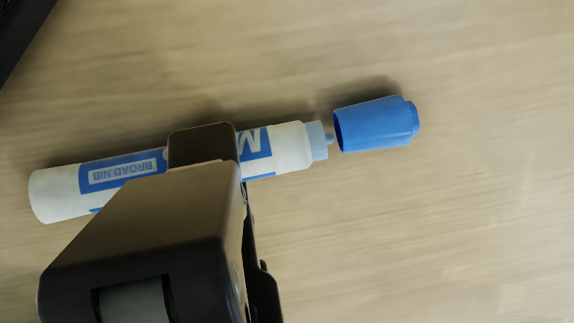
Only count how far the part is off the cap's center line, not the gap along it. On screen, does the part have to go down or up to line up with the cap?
Up

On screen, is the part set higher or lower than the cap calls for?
lower
